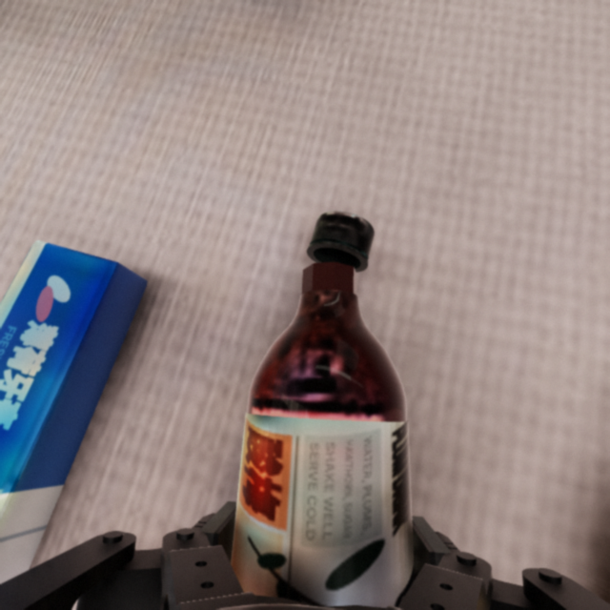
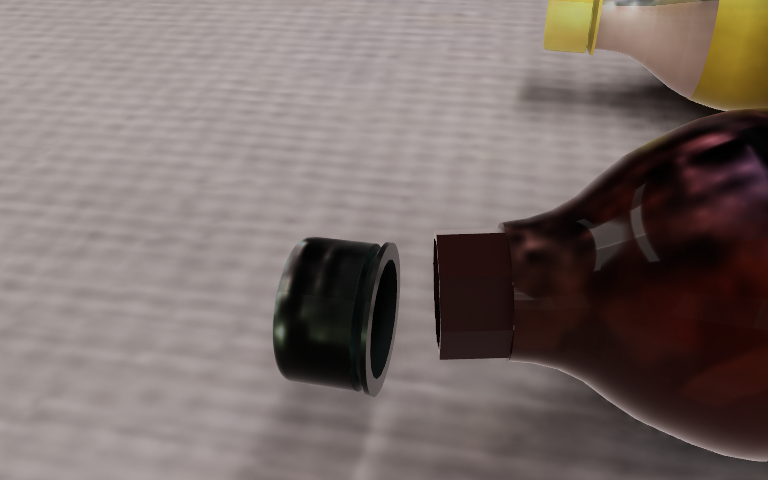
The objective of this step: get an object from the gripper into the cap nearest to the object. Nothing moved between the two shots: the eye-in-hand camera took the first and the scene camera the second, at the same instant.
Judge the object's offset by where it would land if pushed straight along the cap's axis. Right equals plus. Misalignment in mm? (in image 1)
-1.4 mm

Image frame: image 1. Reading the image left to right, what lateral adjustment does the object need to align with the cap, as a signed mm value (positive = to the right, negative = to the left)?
+1.4 mm

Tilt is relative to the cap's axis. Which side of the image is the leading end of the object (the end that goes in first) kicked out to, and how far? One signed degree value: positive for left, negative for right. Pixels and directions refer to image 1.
13°

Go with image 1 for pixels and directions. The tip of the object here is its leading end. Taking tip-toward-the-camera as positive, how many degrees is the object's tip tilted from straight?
-2 degrees

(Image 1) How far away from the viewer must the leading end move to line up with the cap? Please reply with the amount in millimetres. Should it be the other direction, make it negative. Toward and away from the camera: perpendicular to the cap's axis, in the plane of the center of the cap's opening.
8.6

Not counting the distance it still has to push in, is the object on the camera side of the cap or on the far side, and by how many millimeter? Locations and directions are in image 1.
On the camera side, 8.6 mm.
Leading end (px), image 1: (330, 271)
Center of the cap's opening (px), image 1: (336, 259)
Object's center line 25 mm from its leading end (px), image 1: (328, 327)
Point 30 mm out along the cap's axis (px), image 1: (320, 319)
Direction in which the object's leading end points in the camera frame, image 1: [0.05, -0.96, 0.27]
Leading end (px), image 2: (436, 293)
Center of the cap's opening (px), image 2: (384, 318)
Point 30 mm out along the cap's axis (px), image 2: (543, 338)
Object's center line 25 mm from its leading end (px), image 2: (574, 288)
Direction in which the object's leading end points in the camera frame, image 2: [-1.00, 0.04, 0.03]
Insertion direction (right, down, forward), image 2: [-0.97, -0.10, 0.20]
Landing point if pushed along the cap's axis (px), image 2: (381, 286)
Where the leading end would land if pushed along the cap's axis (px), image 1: (335, 251)

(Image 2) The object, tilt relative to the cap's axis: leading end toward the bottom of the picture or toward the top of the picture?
Down

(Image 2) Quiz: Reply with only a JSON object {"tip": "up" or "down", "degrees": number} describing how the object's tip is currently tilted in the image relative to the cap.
{"tip": "down", "degrees": 9}
